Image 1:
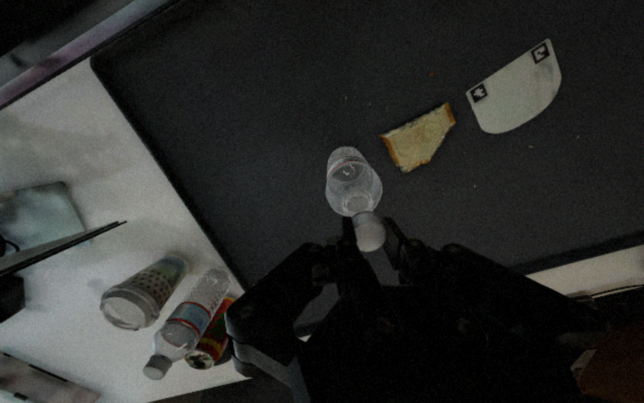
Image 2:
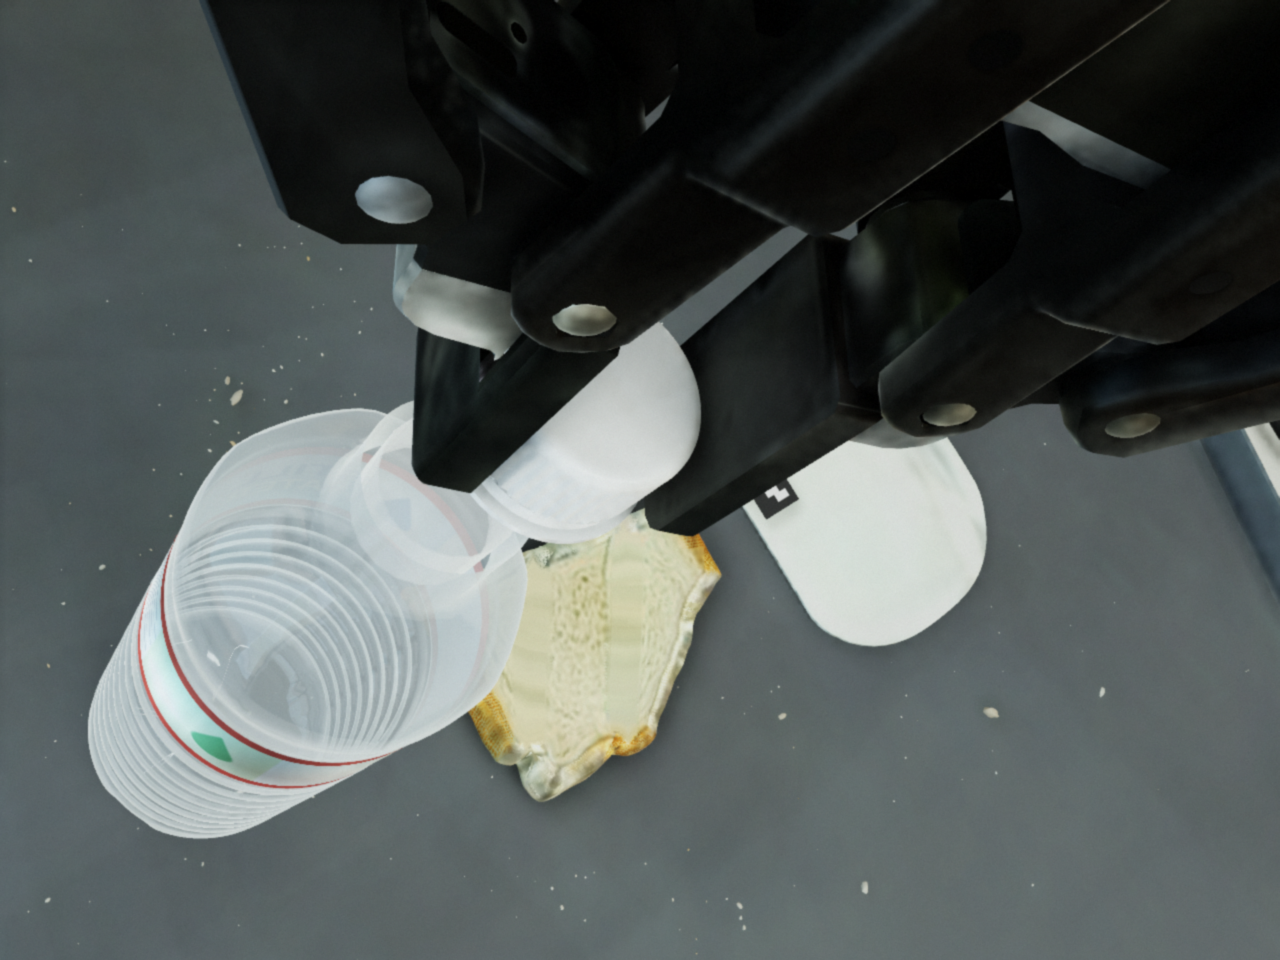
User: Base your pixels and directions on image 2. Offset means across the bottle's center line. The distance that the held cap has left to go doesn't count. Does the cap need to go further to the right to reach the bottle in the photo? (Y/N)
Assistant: N
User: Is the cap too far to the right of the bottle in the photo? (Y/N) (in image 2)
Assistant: Y
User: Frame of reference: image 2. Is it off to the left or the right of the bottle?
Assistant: right
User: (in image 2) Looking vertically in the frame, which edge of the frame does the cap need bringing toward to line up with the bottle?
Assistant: The top edge
